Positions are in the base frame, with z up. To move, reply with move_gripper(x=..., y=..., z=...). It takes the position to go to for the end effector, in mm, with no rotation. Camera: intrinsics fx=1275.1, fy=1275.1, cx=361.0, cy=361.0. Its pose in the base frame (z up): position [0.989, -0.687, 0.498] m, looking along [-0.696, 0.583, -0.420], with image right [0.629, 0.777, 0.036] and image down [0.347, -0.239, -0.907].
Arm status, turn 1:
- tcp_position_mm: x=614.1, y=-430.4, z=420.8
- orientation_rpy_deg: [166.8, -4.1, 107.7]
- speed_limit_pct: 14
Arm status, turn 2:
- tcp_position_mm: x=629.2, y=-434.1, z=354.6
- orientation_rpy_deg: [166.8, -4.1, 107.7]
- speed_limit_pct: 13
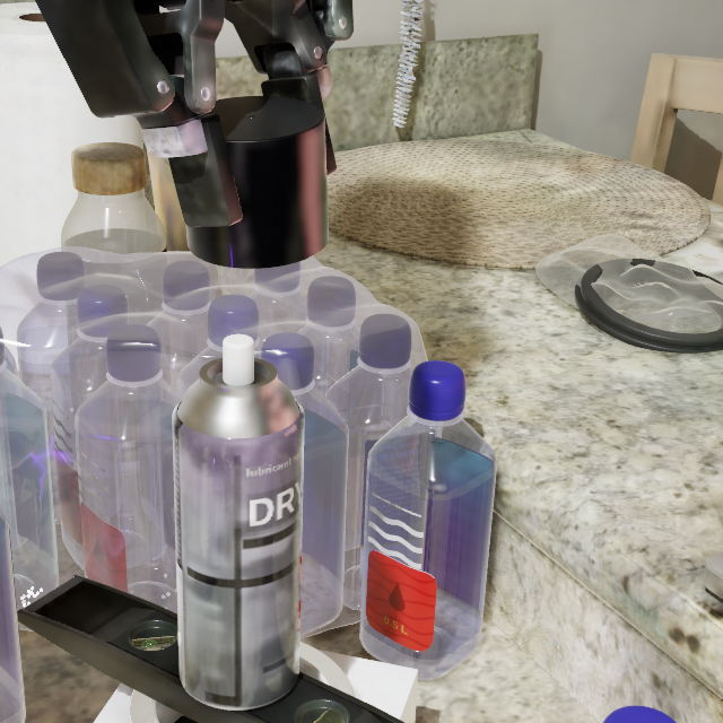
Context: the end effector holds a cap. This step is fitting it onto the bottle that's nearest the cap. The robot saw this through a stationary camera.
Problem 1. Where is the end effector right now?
x=629.2, y=-434.1, z=354.6
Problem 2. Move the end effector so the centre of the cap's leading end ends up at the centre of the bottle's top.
move_gripper(x=622.9, y=-438.9, z=313.7)
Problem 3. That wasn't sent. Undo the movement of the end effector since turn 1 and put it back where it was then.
move_gripper(x=614.1, y=-430.4, z=420.8)
